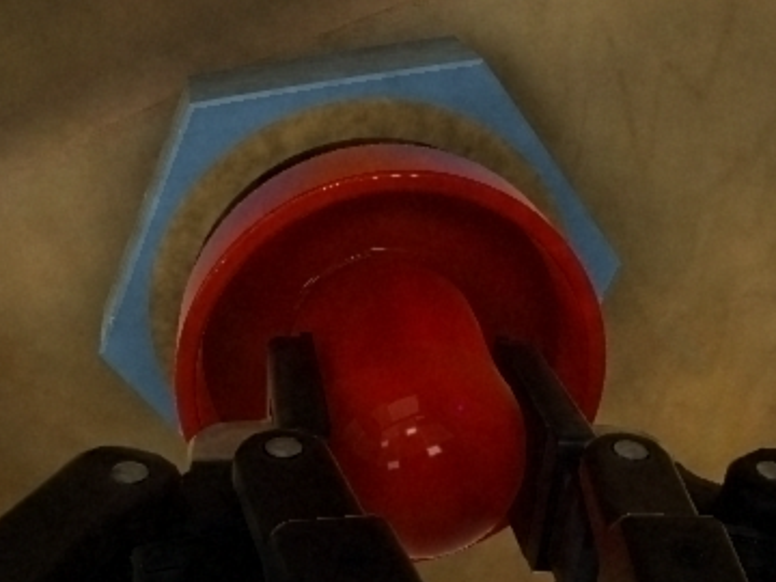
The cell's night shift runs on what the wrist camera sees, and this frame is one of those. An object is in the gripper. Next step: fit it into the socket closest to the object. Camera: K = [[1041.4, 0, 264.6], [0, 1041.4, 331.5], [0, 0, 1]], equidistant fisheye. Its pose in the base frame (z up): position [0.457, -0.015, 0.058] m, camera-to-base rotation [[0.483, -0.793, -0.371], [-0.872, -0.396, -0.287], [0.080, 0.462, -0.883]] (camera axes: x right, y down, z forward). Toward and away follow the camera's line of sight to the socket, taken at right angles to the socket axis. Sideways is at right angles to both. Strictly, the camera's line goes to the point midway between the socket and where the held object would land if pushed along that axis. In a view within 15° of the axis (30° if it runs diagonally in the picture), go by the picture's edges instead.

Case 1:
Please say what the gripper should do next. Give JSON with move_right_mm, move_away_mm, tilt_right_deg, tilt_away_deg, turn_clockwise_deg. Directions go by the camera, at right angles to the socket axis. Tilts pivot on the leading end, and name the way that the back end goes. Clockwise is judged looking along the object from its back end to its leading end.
{"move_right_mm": -0.5, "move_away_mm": 7.7, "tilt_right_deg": 1, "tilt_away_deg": 5, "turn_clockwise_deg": 0}

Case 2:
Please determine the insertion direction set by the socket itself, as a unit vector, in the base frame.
[0.00, 0.00, -1.00]

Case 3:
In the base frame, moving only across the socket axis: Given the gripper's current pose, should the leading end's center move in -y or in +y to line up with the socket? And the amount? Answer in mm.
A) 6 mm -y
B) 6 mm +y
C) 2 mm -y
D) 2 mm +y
A

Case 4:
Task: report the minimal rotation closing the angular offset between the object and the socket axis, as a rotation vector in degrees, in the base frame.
[5, -3, 0]

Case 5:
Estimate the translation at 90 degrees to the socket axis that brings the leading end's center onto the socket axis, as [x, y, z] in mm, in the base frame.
[-5.3, -5.6, 0.0]

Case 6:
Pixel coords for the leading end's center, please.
x=381, y=340

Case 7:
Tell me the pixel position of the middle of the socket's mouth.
x=367, y=309

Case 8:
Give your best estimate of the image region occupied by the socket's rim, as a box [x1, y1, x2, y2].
[187, 137, 537, 457]

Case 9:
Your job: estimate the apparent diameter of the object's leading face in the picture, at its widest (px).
399 px

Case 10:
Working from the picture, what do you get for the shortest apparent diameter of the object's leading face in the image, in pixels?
363 px

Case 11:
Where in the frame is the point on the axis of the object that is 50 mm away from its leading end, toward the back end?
x=428, y=481

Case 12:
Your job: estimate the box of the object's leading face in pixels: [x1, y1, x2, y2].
[179, 142, 574, 510]

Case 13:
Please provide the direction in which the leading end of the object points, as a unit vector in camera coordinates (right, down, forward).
[-0.03, -0.39, 0.92]

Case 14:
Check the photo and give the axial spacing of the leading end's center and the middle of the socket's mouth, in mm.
27 mm

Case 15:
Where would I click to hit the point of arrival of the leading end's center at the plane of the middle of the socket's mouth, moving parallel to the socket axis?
x=357, y=278
